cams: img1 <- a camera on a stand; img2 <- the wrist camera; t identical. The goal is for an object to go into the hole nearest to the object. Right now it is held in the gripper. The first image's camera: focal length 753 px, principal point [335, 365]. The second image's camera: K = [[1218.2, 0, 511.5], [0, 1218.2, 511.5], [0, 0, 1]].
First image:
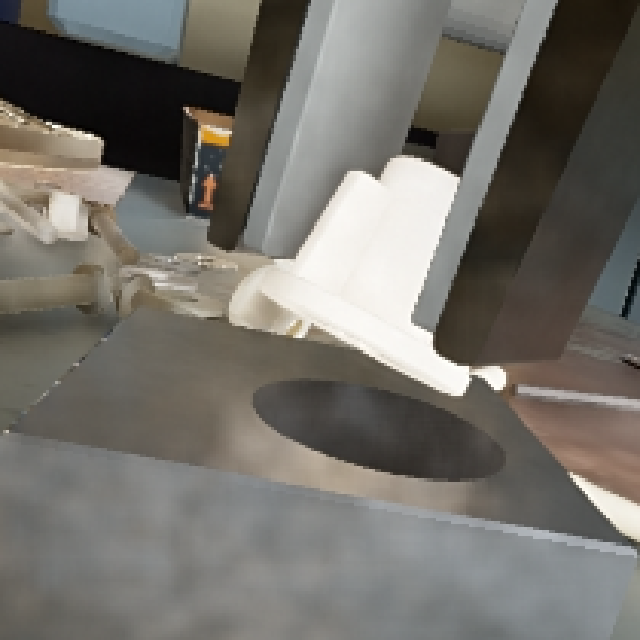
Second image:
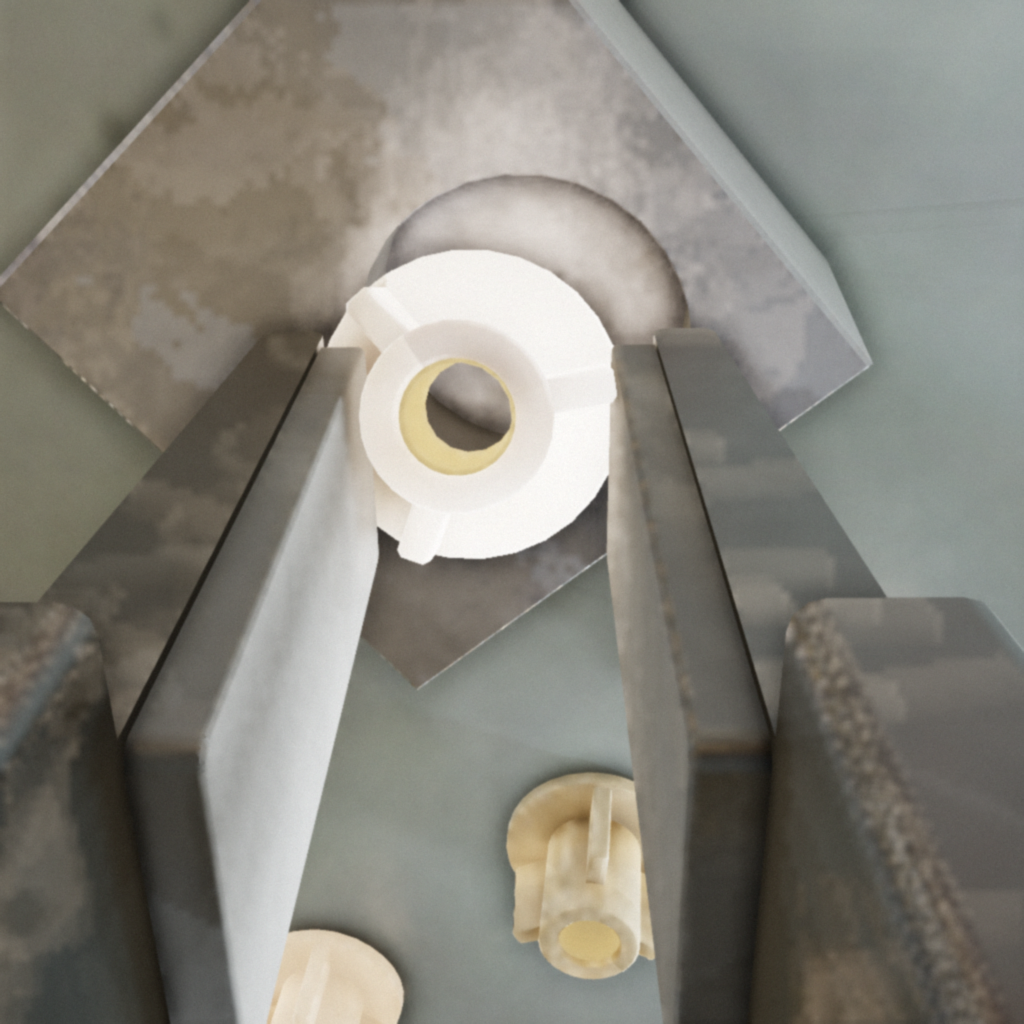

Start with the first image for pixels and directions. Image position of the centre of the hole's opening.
[378, 423]
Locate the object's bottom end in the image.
[358, 343]
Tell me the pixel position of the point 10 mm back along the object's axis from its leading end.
[403, 259]
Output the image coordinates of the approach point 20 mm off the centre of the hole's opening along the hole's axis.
[425, 240]
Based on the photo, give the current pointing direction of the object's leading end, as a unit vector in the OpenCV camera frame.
[-0.48, 0.88, -0.01]
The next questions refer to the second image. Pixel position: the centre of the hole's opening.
[522, 341]
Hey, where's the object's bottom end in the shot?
[471, 405]
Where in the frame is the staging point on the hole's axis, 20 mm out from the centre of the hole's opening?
[496, 440]
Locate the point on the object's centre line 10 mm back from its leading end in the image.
[464, 411]
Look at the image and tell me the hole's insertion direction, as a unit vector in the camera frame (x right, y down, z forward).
[0.10, -0.47, 0.88]
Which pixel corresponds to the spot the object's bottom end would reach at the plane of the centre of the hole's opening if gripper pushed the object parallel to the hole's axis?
[484, 368]
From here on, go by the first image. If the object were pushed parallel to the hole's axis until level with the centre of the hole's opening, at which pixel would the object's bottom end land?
[341, 414]
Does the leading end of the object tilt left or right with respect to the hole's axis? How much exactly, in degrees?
15° left
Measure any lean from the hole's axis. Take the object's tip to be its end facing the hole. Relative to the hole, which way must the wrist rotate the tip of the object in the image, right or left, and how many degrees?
Right, 15 degrees
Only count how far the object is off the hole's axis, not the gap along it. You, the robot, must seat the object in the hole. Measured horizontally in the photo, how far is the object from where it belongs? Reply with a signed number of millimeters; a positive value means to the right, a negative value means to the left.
-4.1 mm
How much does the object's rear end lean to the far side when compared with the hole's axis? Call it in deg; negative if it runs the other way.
+15
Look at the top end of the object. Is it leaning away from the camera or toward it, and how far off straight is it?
Away from the camera, 15 degrees
